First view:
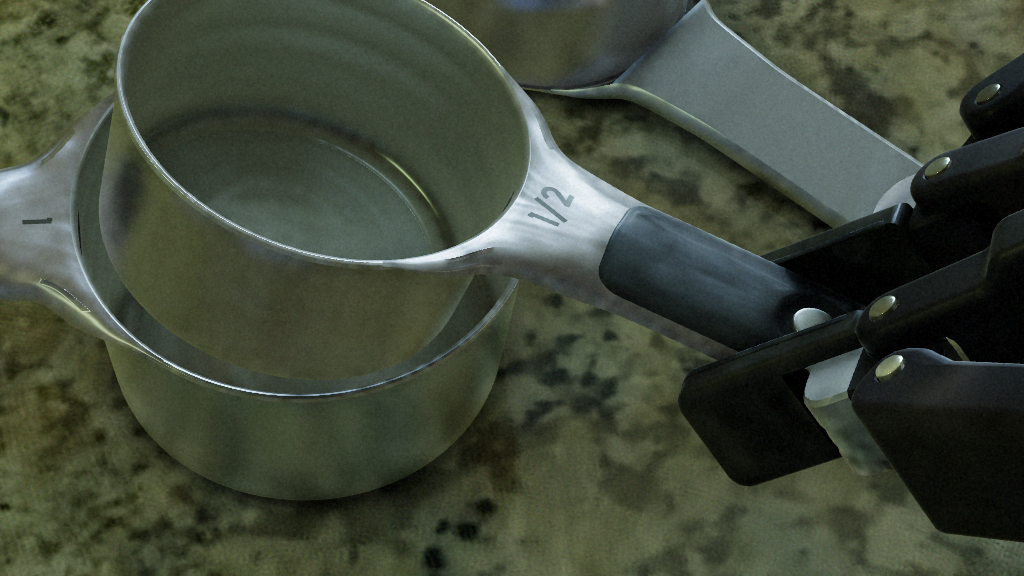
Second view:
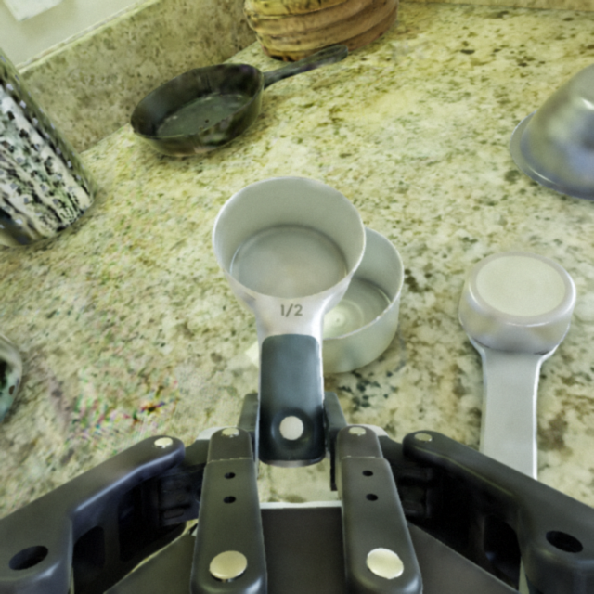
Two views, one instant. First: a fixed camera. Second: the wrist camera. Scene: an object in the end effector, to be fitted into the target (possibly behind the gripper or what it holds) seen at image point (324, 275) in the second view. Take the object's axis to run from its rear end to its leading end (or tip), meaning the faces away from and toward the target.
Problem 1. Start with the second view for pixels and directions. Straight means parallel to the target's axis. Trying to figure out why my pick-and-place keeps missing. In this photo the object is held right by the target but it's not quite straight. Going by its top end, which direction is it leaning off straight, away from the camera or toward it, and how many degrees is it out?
Toward the camera, 13°
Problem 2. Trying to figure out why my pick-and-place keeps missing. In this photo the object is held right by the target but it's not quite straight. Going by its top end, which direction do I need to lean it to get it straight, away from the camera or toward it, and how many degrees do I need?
Away from the camera, 13°
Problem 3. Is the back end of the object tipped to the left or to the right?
right
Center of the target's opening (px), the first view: (303, 199)
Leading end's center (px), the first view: (280, 243)
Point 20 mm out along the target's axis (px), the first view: (300, 133)
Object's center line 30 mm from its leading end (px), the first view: (322, 124)
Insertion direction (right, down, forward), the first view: [-0.04, 0.56, 0.83]
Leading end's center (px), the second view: (288, 271)
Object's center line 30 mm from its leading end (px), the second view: (288, 238)
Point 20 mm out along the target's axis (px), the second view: (318, 250)
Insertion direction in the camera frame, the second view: [0.23, 0.61, 0.76]
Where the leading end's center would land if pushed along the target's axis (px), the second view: (293, 285)
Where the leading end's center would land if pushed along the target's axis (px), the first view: (282, 280)
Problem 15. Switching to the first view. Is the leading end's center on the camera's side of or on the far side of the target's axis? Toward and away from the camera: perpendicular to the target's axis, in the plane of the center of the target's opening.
Camera's side
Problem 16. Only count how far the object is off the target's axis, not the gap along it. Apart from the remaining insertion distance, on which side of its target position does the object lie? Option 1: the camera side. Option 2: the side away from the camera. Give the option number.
1
